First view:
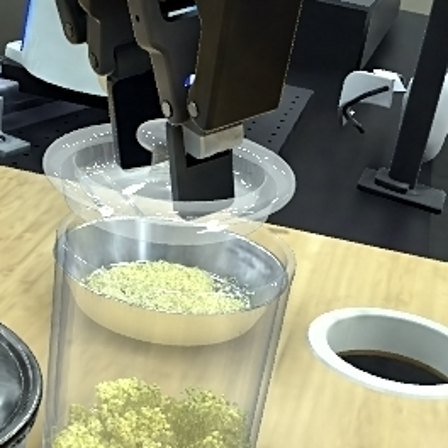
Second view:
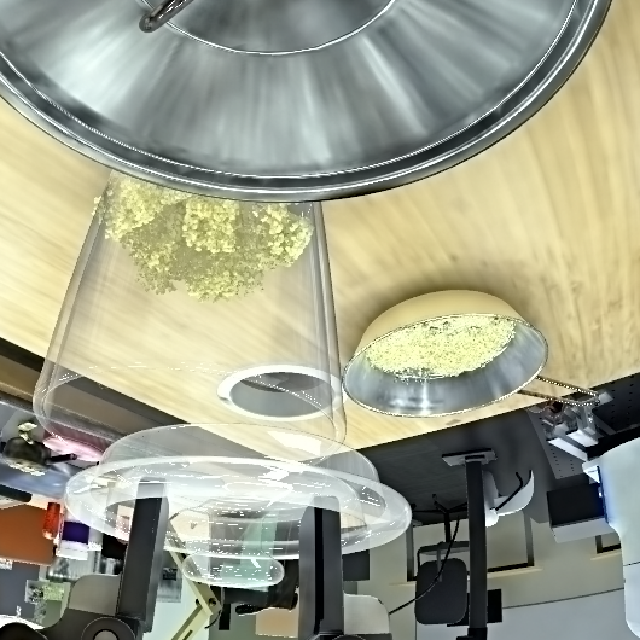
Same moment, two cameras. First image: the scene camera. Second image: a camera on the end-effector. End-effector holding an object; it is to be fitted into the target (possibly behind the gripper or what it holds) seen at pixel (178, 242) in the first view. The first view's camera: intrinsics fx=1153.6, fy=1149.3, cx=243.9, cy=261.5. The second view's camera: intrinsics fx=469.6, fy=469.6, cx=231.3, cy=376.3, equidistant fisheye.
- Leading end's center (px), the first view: (167, 203)
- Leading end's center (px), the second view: (239, 477)
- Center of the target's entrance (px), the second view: (187, 439)
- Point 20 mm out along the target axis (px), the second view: (180, 510)
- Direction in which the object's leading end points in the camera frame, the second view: [0.07, -0.86, 0.51]
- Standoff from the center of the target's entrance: 9.0 mm
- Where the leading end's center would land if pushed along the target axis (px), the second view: (240, 447)
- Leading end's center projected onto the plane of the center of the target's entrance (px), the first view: (164, 225)

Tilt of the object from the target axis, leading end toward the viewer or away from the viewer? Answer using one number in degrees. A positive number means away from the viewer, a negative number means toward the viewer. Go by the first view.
+3

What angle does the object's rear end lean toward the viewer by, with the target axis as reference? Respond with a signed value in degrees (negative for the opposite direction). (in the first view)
+3

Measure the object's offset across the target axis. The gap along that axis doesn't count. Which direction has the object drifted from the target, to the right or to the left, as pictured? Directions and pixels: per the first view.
It has drifted to the left.

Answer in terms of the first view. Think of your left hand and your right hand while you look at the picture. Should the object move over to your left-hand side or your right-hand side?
It should move over to the right-hand side.

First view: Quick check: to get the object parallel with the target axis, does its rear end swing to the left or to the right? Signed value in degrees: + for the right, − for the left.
+2

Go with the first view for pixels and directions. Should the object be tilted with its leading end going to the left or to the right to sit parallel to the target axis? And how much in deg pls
2° left

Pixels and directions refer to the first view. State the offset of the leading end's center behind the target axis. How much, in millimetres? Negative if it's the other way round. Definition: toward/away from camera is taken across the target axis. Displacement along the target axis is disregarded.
+14.1

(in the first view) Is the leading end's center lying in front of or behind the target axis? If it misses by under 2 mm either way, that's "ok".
Behind
